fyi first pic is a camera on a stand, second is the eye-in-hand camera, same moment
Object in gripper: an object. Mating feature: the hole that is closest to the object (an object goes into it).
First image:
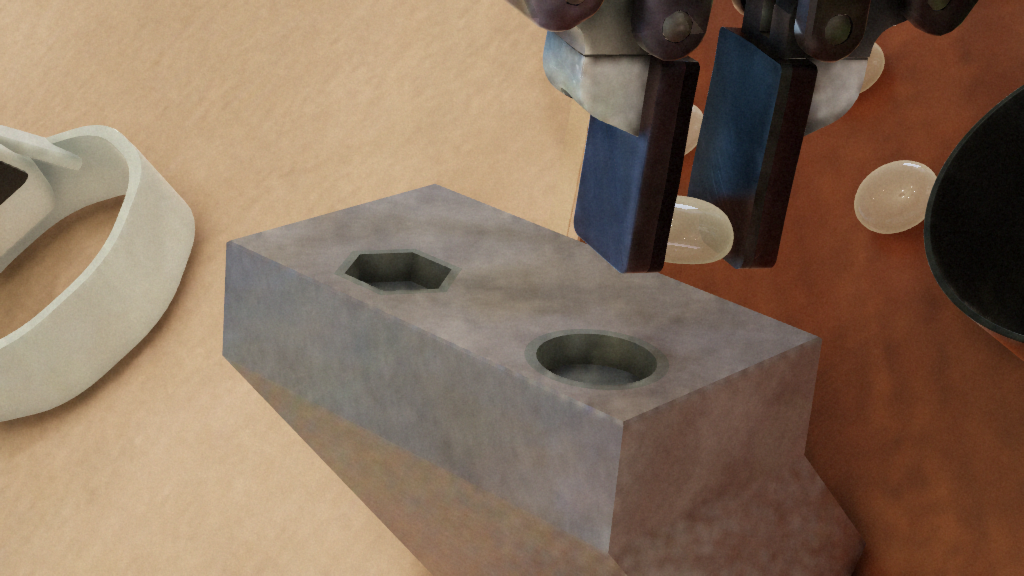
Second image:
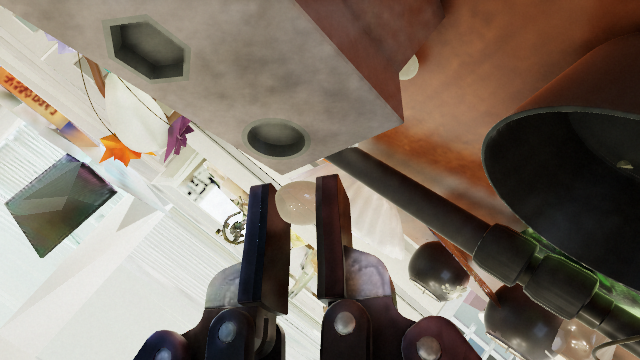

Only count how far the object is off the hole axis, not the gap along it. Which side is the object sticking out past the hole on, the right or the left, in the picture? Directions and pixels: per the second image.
right

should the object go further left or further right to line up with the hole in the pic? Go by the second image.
further left

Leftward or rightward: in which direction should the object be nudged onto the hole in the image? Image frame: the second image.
Leftward

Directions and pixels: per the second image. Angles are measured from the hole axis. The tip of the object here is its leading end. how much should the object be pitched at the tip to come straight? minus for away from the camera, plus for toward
+7°

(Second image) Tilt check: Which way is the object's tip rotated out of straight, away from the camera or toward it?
The tip is rotated 7° away from the camera.

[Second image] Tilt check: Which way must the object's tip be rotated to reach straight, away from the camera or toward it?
The tip must be rotated 7° toward the camera.
